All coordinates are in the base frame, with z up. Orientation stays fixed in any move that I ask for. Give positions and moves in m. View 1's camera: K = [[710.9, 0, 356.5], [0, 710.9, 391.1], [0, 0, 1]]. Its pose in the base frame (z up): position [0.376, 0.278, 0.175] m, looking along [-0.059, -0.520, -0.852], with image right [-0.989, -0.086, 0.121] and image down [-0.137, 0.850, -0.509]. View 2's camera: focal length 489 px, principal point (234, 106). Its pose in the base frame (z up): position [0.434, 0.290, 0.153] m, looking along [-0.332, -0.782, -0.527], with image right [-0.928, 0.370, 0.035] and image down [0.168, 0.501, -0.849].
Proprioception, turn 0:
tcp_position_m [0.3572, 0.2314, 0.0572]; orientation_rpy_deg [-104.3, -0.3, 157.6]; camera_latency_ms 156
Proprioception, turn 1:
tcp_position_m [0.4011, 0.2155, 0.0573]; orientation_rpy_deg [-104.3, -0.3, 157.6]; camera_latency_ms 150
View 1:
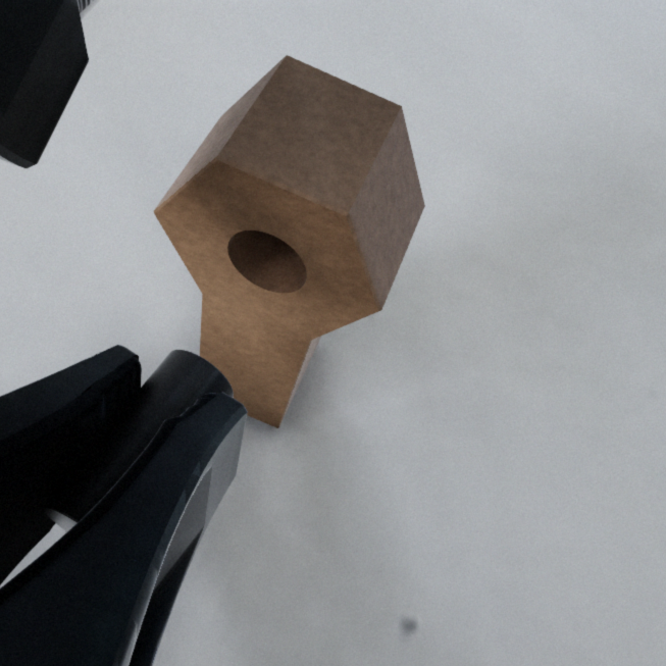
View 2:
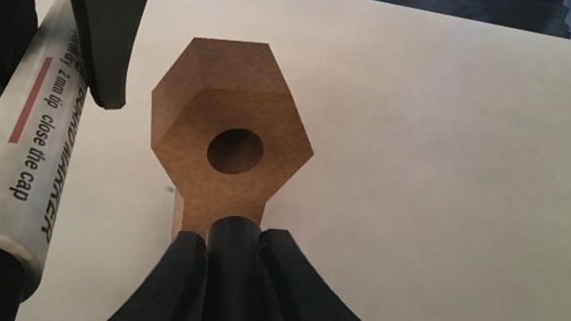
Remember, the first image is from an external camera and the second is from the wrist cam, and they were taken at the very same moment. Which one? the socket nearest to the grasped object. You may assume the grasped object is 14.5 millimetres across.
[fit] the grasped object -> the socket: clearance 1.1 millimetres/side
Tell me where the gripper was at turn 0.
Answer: [0.3572, 0.2314, 0.0572]

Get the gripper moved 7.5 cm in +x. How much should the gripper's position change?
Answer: [0.0750, 0.0000, 0.0000]

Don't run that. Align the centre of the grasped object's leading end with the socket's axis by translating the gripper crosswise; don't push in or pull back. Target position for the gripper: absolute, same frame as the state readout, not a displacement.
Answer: [0.3980, 0.2163, 0.0658]
